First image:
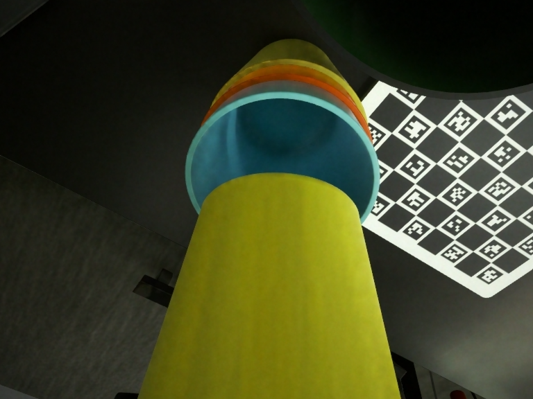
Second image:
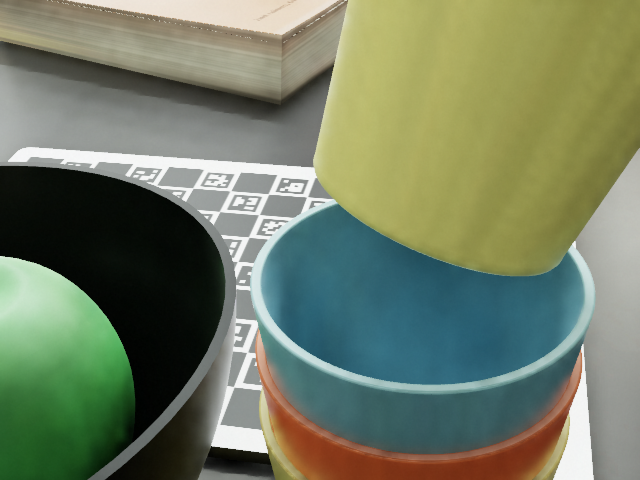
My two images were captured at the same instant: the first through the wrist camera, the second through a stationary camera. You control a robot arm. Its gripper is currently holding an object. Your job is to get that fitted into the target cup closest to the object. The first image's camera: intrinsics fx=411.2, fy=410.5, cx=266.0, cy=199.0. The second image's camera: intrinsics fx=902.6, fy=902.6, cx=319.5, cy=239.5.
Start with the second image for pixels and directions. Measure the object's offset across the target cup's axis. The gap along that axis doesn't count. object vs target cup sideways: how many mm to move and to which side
2.6 mm, left
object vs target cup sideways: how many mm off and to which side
2.6 mm, right
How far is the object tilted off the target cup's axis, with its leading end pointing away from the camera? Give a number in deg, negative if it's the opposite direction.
-12
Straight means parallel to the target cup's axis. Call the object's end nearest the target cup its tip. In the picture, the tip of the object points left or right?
left
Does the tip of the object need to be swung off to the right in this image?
Yes.
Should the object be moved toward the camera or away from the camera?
toward the camera
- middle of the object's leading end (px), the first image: [279, 216]
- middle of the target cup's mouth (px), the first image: [280, 185]
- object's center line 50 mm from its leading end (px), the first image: [272, 355]
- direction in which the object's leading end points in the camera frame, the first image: [0.06, -0.84, 0.55]
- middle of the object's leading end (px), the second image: [434, 210]
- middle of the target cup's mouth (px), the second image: [419, 273]
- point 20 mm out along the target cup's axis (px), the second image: [423, 199]
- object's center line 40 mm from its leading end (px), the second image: [508, 38]
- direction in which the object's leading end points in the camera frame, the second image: [-0.33, 0.86, 0.40]
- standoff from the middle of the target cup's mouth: 16.1 mm
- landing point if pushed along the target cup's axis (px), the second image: [431, 269]
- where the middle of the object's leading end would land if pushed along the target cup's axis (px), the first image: [281, 192]
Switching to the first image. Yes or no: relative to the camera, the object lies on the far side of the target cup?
Yes
